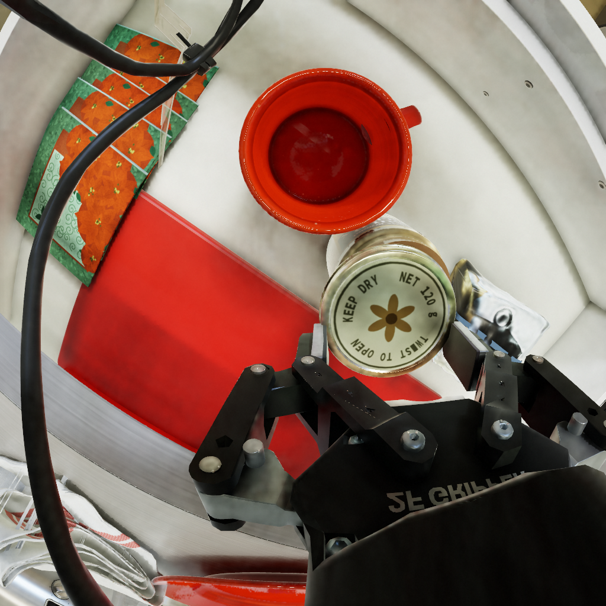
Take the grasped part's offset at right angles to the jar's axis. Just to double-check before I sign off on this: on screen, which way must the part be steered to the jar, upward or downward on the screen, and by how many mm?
Upward, 2 mm

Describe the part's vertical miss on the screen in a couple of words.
Too far down

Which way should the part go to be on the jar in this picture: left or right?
right

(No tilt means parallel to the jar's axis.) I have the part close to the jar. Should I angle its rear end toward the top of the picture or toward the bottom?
Bottom

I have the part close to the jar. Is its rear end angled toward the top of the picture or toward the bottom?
Top

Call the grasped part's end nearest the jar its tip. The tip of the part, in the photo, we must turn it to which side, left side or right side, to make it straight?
left
